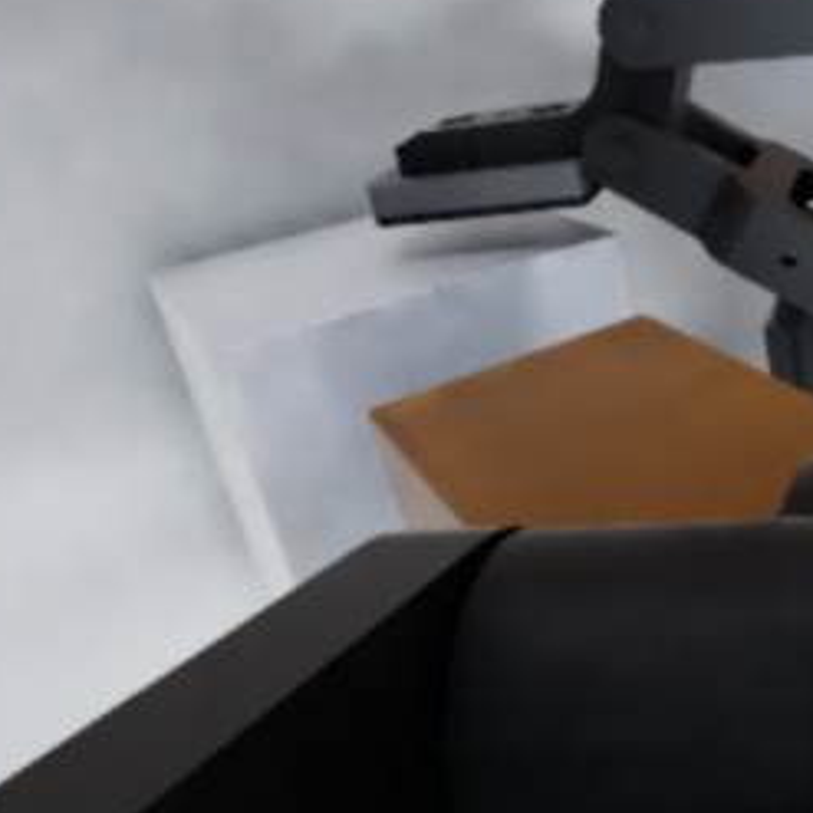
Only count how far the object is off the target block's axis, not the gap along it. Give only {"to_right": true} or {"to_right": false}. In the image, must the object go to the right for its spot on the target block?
{"to_right": true}
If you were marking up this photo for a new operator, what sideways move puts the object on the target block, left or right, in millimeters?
Right, 4 mm
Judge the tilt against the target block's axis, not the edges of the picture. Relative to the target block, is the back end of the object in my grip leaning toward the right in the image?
No
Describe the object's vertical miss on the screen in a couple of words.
Too far up
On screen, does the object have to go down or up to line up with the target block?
Down
